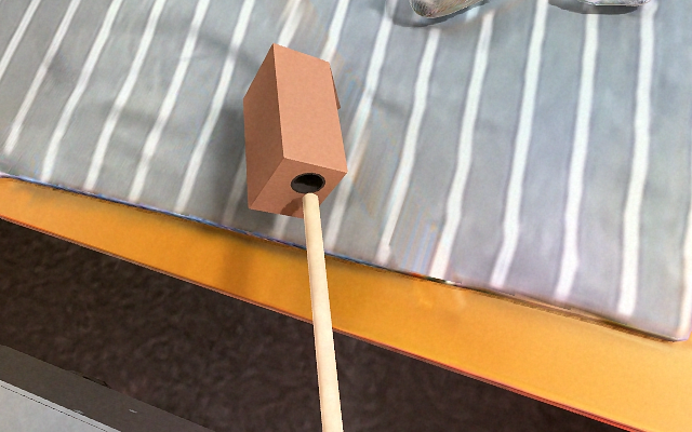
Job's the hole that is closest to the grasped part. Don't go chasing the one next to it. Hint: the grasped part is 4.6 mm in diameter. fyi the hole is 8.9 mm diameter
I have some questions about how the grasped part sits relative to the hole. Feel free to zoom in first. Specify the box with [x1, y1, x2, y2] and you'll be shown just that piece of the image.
[220, 130, 370, 280]
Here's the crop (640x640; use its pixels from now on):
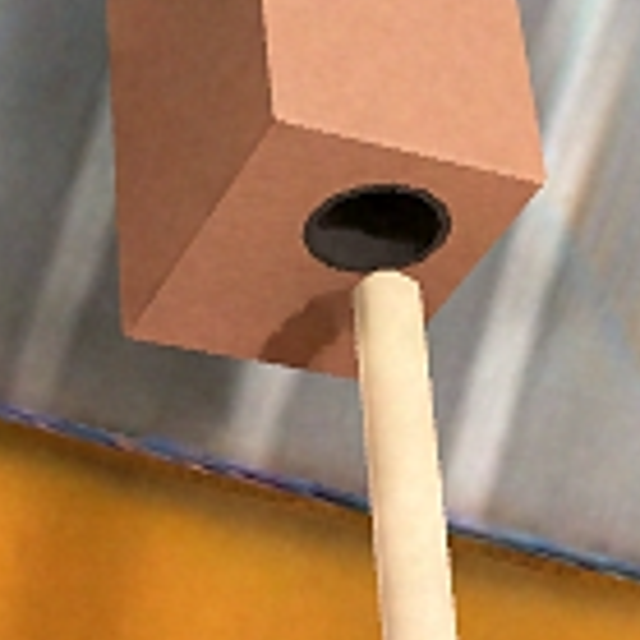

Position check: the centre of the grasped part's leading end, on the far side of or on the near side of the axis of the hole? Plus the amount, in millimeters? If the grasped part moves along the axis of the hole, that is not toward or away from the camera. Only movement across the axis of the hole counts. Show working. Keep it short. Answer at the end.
Leading end at (385, 281), hole at (377, 230)
Gap along the axis ≈ 3.0 mm
Pushed straight in, it lands at (381, 246)
Its miss has a component of 16.4 px to the far side
Scale that way ≈ 8.53 px/mm
Offset = 16.4 / 8.53 = 1.9 mm
Answer: 1.9 mm to the far side
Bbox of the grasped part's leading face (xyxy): [352, 261, 418, 300]
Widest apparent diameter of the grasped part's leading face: 66 px
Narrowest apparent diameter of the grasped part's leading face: 38 px
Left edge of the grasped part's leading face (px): (351, 284)
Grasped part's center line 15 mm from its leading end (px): (403, 466)
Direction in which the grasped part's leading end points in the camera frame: [-0.11, -0.83, 0.55]
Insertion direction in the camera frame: [-0.13, -0.83, 0.54]
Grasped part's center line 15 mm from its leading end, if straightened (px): (407, 467)
